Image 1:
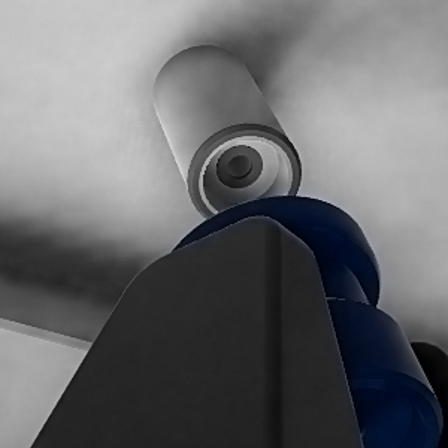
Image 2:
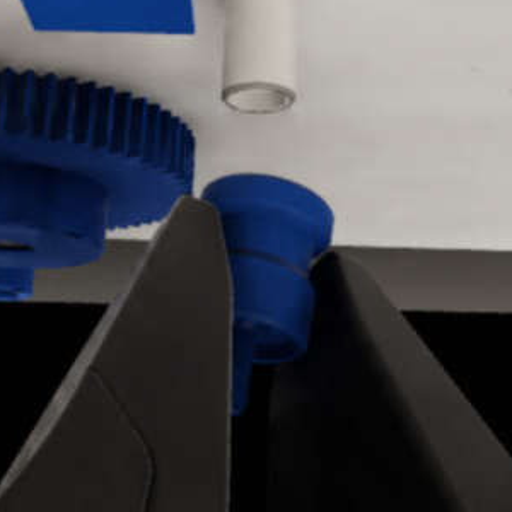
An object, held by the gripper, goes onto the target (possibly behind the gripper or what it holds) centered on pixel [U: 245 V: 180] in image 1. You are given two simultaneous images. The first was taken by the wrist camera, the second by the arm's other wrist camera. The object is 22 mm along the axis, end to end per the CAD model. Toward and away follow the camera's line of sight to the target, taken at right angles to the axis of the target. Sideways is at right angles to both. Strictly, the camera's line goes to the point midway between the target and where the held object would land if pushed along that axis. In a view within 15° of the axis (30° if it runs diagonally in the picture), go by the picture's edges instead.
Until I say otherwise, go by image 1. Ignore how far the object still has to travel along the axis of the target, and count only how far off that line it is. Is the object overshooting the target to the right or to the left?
left

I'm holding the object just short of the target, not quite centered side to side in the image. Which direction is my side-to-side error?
Leftward.

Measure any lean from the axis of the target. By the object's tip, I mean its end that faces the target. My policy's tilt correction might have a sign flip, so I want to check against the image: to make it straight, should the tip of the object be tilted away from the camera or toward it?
The tip should be tilted away from the camera.
